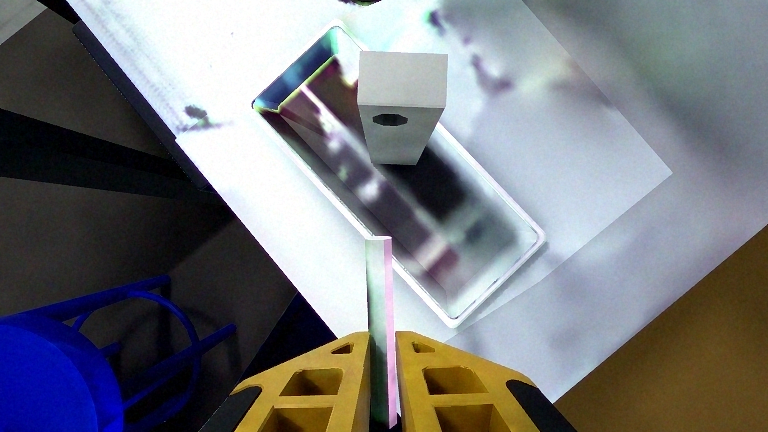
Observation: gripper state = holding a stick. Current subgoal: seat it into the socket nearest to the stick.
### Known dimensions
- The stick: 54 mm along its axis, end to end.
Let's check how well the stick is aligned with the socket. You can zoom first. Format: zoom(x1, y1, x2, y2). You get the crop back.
zoom(200, 20, 560, 380)
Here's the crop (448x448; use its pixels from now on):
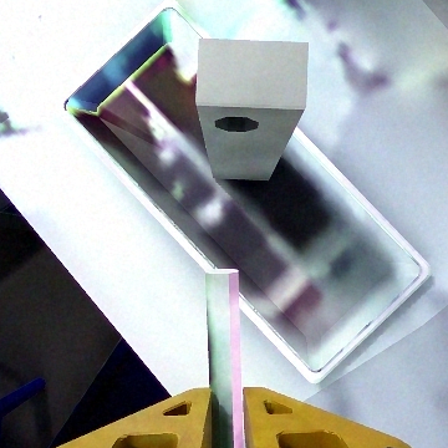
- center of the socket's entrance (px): (236, 124)
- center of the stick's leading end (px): (221, 271)
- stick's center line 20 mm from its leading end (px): (224, 357)
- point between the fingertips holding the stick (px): (226, 403)
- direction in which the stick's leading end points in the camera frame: [-0.03, -1.00, -0.08]
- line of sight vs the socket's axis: 71 deg
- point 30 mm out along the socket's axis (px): (231, 251)
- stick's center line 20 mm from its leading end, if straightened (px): (218, 359)
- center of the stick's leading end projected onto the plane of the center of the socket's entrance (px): (228, 120)
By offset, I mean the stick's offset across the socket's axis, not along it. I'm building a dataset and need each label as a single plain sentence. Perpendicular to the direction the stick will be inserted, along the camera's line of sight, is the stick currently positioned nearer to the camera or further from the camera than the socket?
It is positioned nearer to the camera.
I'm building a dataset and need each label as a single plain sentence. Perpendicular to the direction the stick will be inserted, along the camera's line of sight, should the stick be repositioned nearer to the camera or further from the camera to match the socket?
It should be repositioned further from the camera.
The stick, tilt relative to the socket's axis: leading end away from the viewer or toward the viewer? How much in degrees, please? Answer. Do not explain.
toward, 6 deg
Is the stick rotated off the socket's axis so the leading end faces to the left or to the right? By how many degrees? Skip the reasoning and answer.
left, 4 deg
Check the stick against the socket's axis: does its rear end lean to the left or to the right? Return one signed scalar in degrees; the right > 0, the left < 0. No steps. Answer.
4
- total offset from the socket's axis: 3.1 mm
